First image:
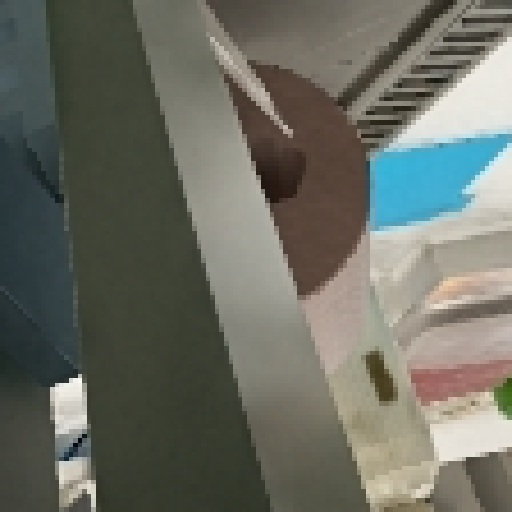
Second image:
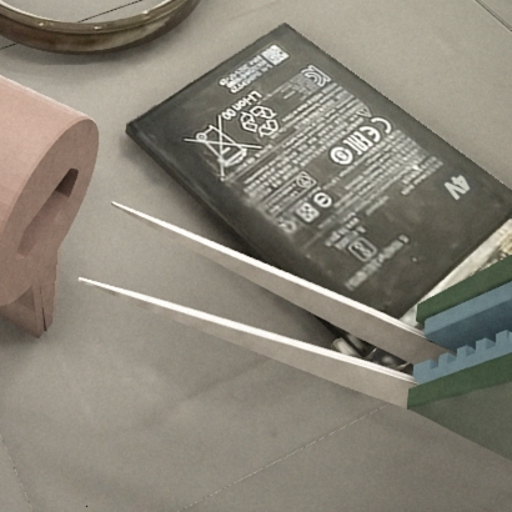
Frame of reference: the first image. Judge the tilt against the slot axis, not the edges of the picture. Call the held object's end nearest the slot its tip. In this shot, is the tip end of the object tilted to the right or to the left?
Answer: It's tilted to the right.
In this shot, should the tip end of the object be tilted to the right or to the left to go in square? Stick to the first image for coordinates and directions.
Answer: It should be tilted to the left.
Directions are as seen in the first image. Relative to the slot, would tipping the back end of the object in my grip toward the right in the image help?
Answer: Yes
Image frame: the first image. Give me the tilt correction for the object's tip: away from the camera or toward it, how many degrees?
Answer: Away from the camera, 6°
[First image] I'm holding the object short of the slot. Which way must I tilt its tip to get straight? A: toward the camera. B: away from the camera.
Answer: B
